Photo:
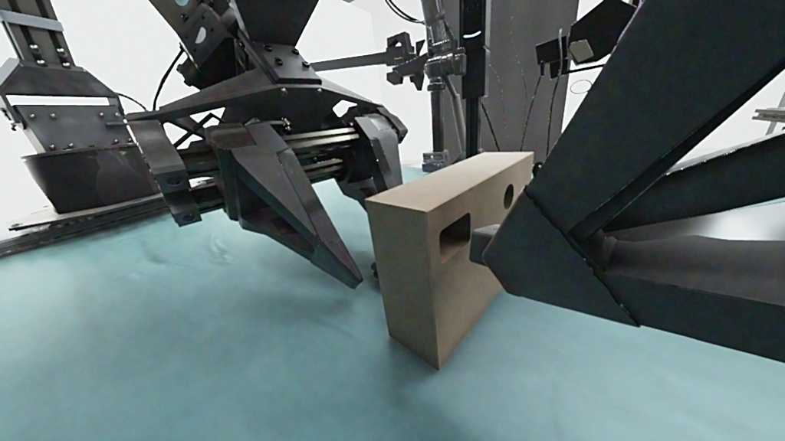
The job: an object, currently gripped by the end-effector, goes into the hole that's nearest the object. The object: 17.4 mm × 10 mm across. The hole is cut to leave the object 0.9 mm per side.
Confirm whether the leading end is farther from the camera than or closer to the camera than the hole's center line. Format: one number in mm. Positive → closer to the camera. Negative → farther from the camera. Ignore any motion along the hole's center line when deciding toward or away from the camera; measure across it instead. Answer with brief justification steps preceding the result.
Leading end at (482, 241), hole at (456, 236)
Gap along the axis ≈ 8.2 mm
Pushed straight in, it lands at (459, 235)
Its miss has a component of 2.4 px farther from the camera
Scale that way ≈ 1.41 px/mm
Offset = 2.4 / 1.41 = 1.7 mm
So: -1.7
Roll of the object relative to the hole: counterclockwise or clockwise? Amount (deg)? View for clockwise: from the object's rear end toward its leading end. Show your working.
Across its leading end, its midline runs from (480, 256) to (484, 226)
Matched to the hole, that would run from (482, 255) to (482, 227)
So it's rolled about 15° clockwise
So: Clockwise, 15°
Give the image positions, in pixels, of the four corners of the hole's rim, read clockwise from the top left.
(438, 232), (470, 210), (470, 240), (440, 265)
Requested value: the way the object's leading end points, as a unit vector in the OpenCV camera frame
[-0.69, -0.15, 0.71]
